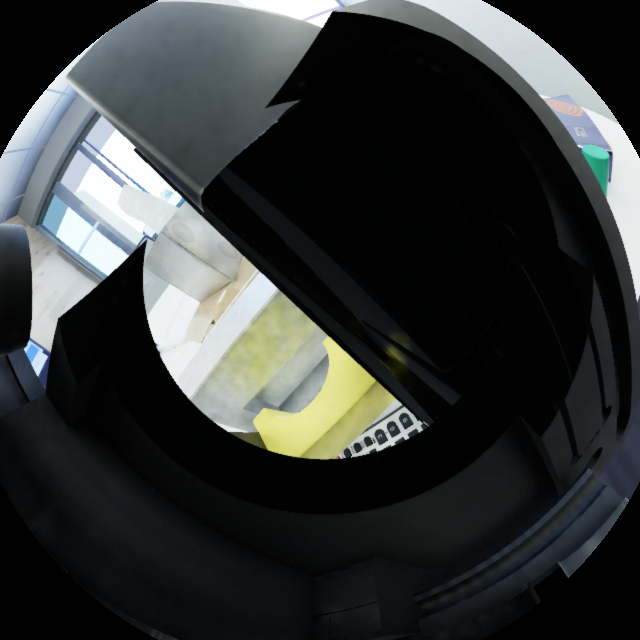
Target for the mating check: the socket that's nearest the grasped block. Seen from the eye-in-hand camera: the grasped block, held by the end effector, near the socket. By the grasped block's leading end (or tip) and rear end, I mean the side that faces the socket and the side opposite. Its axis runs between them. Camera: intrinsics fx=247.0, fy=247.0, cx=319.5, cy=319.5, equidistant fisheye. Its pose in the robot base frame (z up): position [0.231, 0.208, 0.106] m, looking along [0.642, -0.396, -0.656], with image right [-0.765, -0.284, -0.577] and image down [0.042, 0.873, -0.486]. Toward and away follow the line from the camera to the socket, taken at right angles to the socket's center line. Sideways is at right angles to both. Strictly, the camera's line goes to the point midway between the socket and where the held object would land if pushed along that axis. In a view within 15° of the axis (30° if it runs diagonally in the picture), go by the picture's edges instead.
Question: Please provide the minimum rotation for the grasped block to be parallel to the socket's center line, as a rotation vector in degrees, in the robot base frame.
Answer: [3, 4, 2]
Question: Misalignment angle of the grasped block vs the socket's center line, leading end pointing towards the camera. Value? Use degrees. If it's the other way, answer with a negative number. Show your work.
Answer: If it were straight, the grasped block would be seen about 51° from end-on
It's seen about 56° from end-on
Its rear end leans 56 - 51 = 5° farther from the camera, so its leading end points closer to the camera
Final answer: 5
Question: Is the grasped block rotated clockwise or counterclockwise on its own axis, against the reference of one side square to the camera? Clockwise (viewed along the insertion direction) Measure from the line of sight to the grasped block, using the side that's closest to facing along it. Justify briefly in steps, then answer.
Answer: Across its leading end, its midline runs from (274, 423) to (353, 335)
Square to the camera, that would run from (260, 418) to (361, 347)
So it's rolled about 22° counterclockwise
Final answer: Counterclockwise
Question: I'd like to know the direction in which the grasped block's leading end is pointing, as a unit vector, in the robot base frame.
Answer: [0.81, -0.58, 0.09]
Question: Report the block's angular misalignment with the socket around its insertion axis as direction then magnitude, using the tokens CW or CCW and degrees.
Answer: CCW 4
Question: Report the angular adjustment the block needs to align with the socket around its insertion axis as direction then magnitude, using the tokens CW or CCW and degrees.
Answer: CW 4
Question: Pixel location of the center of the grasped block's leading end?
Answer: (311, 383)
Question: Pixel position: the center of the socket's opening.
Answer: (305, 375)
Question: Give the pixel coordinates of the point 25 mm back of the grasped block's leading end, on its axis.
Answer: (341, 423)
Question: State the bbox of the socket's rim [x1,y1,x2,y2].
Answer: [242, 310, 363, 423]
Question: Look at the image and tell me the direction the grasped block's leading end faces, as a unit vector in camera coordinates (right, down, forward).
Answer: [-0.51, -0.52, 0.69]
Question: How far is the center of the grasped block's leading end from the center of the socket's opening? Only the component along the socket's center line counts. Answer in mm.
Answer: 6.5 mm
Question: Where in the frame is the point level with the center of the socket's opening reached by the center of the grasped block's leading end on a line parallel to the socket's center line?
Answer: (305, 375)
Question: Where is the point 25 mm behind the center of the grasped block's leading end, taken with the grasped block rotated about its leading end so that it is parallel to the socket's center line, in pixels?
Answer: (339, 421)
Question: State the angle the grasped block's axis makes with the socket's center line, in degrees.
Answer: 6°
